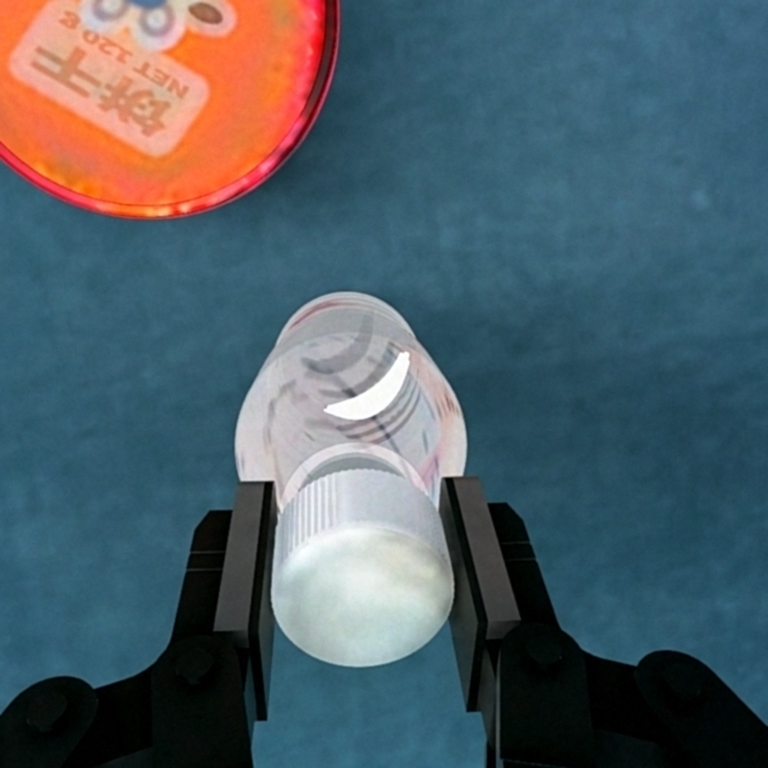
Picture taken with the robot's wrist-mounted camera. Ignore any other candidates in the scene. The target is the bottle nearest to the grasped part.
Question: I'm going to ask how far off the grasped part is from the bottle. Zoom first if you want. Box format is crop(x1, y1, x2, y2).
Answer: crop(210, 400, 540, 730)
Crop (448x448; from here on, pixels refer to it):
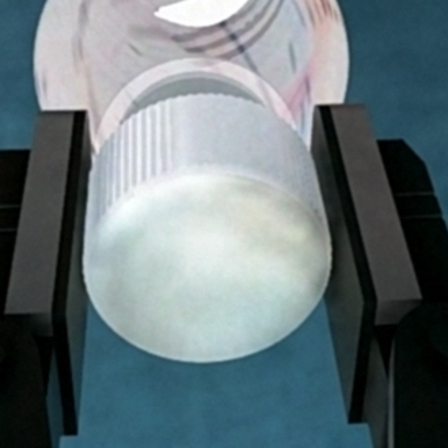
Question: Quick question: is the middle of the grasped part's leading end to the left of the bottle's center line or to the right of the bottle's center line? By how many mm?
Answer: 0.5 mm right
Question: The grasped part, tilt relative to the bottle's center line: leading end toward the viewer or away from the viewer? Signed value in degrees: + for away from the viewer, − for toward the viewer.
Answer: -14
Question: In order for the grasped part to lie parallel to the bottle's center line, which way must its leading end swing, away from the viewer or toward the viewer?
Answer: away
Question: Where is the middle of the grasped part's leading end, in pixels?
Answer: [202, 189]
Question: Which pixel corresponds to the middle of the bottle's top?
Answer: [197, 158]
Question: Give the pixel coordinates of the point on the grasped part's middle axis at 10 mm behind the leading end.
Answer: [206, 234]
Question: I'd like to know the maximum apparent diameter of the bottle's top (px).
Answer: 208
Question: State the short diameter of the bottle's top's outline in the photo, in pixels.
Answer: 194
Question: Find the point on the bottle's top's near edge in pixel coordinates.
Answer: [191, 58]
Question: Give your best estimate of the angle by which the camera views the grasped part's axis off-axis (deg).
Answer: 37
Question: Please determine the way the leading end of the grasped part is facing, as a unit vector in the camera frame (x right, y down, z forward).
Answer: [-0.07, -0.43, 0.90]
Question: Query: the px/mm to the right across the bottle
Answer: 6.4
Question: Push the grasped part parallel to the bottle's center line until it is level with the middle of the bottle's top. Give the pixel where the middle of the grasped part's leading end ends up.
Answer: [200, 157]
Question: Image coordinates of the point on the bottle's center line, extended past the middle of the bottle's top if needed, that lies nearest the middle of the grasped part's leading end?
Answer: [199, 190]
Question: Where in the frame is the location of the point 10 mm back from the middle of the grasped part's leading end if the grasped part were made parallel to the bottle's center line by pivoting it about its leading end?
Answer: [204, 219]
